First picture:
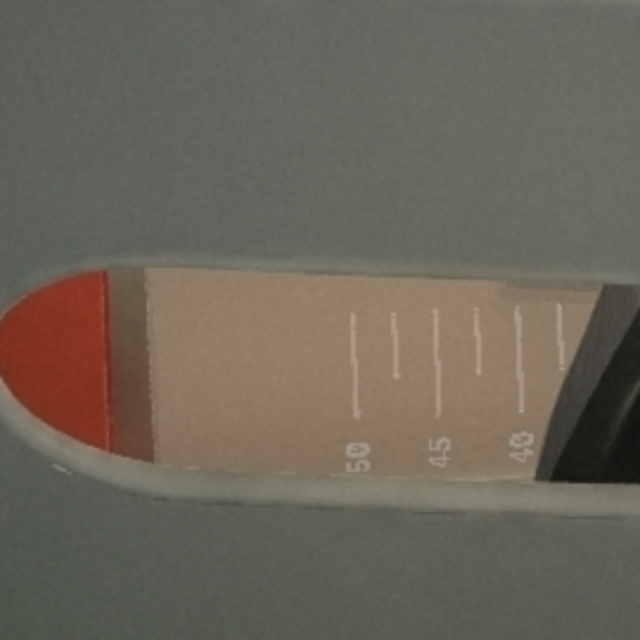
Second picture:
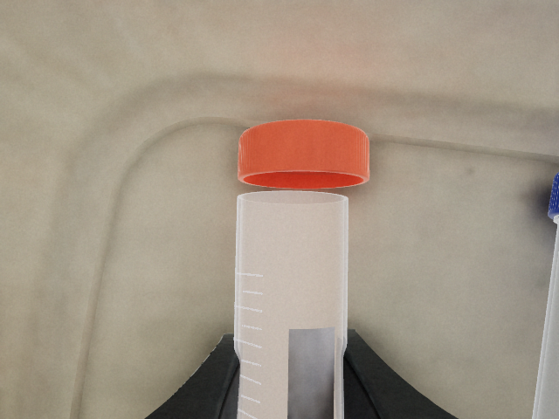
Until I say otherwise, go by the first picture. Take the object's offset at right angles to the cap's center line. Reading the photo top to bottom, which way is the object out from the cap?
Toward the bottom

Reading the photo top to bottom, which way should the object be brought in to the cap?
Toward the top

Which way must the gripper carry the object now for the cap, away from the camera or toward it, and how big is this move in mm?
Away from the camera, 0.7 mm.

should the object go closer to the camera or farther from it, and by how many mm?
farther from the camera, 0.7 mm

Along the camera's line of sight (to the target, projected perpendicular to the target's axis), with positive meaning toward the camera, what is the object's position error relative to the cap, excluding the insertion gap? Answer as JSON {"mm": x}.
{"mm": 0.7}
